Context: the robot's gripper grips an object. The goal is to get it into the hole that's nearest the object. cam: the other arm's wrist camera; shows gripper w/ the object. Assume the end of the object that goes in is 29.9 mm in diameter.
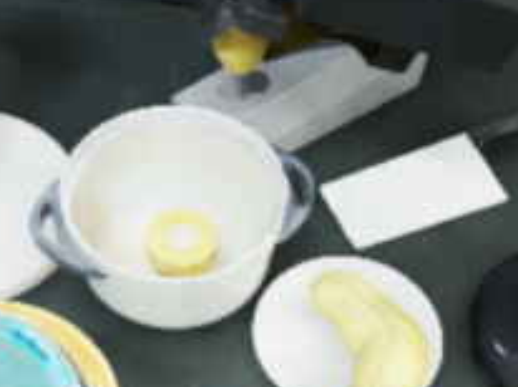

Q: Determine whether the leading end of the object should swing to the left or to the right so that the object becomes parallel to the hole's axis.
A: Right
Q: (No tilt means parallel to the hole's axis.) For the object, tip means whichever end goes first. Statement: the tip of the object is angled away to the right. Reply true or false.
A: false
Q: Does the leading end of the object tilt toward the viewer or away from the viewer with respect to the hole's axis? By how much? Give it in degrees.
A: Toward, 4 degrees
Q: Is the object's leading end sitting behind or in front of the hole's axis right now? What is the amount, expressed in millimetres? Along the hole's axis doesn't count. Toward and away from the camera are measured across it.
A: Can't tell exactly from this view: somewhere between 5.0 mm in front and 6.0 mm behind. A closer look or another angle would help.
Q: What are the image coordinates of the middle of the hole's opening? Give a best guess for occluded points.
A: [244, 85]
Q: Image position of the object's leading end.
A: [239, 74]
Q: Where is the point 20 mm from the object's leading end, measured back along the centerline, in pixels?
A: [240, 38]
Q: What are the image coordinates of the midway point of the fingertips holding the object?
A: [232, 48]
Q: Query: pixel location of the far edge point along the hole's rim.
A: [241, 71]
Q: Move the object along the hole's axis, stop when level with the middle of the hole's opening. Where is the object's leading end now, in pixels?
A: [242, 89]
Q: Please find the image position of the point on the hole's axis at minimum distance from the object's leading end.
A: [241, 70]
